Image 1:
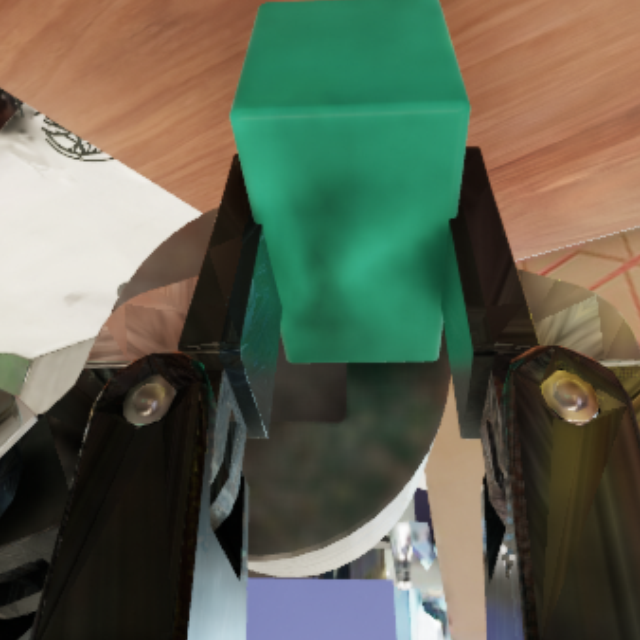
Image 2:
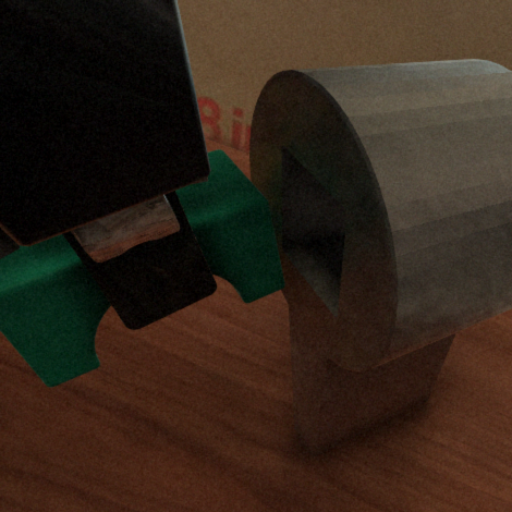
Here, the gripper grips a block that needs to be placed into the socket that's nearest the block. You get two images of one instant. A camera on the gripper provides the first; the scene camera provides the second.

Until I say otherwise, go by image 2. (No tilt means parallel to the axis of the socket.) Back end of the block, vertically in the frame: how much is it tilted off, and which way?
7°, down
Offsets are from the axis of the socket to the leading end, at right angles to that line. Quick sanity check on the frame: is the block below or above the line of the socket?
Above
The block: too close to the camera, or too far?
Too far
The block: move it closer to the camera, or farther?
Closer
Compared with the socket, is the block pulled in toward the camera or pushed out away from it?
Pushed out
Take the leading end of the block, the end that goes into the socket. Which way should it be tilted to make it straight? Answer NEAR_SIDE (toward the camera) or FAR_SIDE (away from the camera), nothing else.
FAR_SIDE
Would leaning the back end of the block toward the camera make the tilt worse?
No
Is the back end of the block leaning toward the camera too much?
No
